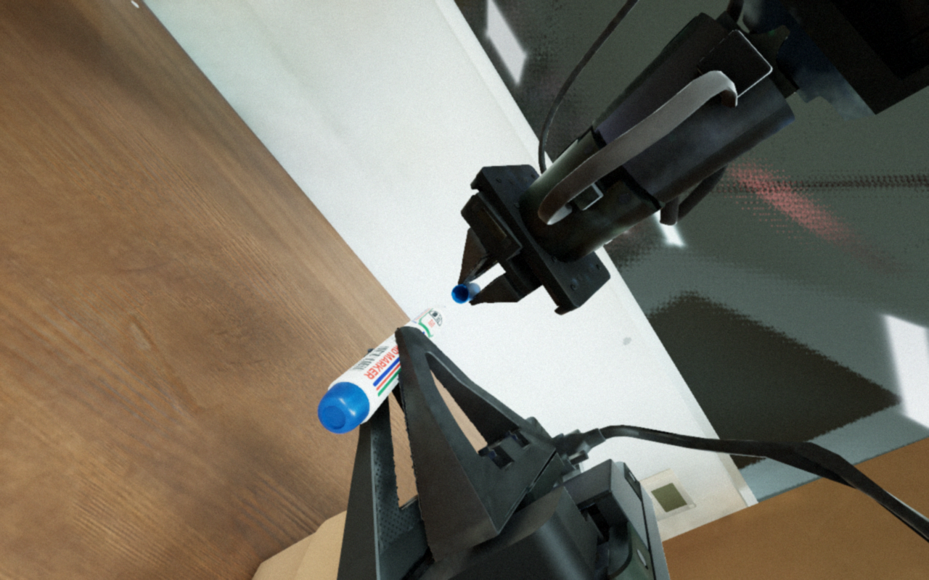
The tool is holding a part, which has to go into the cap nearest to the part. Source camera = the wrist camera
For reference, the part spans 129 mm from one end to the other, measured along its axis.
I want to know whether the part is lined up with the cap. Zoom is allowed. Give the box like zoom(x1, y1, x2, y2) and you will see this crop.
zoom(380, 240, 480, 340)
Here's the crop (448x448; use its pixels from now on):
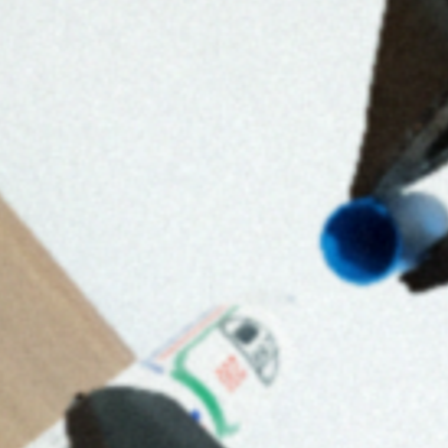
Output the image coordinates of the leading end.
(289, 302)
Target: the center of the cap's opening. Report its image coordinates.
(360, 242)
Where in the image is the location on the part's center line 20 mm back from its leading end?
(254, 336)
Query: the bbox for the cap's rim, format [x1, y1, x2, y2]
[324, 204, 397, 280]
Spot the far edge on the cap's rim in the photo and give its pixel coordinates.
(326, 253)
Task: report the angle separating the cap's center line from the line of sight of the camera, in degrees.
19
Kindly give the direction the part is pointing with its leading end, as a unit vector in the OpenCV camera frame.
[0.18, -0.19, 0.97]
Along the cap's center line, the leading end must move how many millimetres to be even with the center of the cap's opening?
25.7 mm
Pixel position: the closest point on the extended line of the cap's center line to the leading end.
(308, 257)
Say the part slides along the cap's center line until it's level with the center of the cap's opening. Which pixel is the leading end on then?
(342, 283)
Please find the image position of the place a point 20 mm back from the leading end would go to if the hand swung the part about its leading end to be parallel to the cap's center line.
(238, 320)
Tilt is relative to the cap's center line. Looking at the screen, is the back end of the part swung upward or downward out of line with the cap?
downward
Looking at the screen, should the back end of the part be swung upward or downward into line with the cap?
upward
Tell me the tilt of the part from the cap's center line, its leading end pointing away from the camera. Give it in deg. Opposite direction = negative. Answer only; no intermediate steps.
5
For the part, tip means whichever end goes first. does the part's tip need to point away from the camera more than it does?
no
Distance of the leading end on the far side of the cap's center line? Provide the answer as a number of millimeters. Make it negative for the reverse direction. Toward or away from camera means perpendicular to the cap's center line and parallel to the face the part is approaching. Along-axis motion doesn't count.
5.5
